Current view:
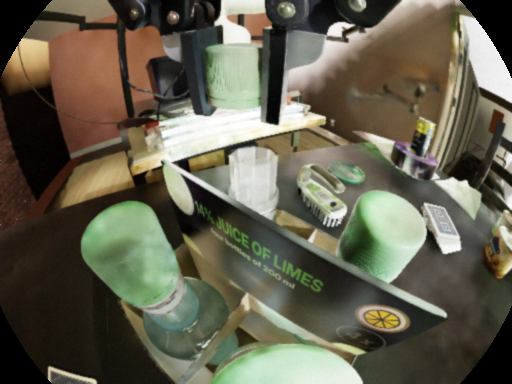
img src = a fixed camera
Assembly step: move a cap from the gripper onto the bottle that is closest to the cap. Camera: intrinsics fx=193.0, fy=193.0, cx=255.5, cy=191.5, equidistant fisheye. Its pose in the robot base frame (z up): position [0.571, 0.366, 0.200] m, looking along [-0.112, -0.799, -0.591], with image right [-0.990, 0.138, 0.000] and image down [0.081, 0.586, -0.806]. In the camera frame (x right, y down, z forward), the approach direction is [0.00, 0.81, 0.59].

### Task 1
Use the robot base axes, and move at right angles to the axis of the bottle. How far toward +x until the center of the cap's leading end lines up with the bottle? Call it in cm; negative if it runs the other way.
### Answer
-0.49
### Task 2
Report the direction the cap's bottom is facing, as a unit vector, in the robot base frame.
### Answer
[0.00, -0.22, -0.98]
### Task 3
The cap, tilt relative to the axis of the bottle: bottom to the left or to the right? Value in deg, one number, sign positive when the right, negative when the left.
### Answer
-1
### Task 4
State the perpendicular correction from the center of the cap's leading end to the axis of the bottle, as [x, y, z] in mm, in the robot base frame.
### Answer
[-4.9, 9.4, 0.0]
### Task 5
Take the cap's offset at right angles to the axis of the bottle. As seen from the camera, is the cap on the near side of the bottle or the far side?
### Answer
far
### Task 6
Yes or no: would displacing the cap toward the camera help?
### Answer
Yes
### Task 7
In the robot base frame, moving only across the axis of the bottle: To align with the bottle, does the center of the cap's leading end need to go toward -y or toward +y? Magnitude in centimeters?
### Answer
0.94 cm +y
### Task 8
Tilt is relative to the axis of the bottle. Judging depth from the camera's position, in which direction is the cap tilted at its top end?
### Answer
Toward the camera's position
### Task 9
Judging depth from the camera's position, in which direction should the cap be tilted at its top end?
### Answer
Away from the camera's position
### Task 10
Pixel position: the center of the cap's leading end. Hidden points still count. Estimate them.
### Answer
x=238, y=98
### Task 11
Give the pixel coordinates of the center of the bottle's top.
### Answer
x=253, y=155
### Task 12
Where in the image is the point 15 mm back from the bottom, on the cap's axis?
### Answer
x=238, y=64
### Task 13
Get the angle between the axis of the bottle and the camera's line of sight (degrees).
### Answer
64
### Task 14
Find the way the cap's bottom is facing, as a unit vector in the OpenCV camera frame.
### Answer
[-0.03, 0.66, 0.75]
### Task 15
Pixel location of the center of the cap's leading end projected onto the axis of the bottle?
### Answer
x=252, y=101
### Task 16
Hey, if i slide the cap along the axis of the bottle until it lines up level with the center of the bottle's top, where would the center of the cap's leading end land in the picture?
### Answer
x=240, y=147
